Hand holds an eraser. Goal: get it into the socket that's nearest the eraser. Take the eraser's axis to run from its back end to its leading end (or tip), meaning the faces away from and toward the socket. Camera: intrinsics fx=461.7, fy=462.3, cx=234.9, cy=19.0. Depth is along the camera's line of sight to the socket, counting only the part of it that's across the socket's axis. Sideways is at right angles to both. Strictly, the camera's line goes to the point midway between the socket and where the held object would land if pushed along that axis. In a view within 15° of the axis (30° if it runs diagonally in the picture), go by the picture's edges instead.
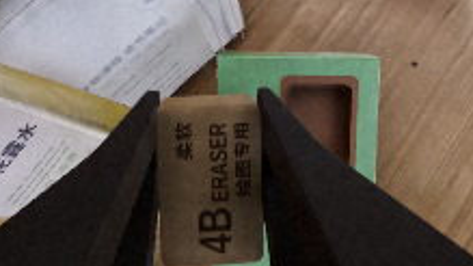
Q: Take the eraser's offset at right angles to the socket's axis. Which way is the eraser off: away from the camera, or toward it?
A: toward

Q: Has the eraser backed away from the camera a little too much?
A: No

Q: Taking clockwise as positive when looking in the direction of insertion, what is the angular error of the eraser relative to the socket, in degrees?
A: -3°

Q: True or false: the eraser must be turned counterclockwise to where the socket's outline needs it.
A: False

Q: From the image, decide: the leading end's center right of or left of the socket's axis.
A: left

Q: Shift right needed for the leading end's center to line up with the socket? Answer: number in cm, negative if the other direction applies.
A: +3.50

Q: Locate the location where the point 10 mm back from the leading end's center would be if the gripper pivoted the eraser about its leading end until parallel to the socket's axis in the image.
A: (209, 182)

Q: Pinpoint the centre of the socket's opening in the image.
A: (317, 135)

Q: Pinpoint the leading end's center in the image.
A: (210, 166)

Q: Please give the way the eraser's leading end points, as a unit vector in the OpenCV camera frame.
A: [-0.06, -0.05, 1.00]

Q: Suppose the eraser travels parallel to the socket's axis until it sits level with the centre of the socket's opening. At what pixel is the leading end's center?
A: (211, 113)

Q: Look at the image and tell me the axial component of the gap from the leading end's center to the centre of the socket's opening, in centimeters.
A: 5.47 cm
